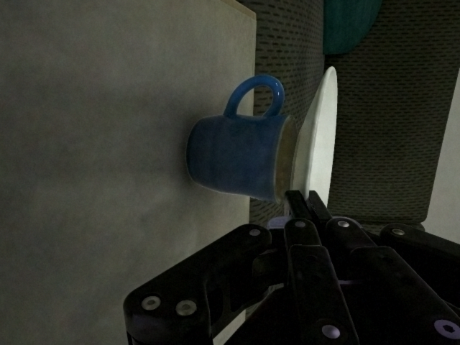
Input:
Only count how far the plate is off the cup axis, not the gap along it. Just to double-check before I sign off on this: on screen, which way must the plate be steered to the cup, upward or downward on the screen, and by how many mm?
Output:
Upward, 7.0 mm
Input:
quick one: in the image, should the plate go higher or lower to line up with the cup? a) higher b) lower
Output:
a
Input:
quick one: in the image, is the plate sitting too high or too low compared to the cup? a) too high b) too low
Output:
b
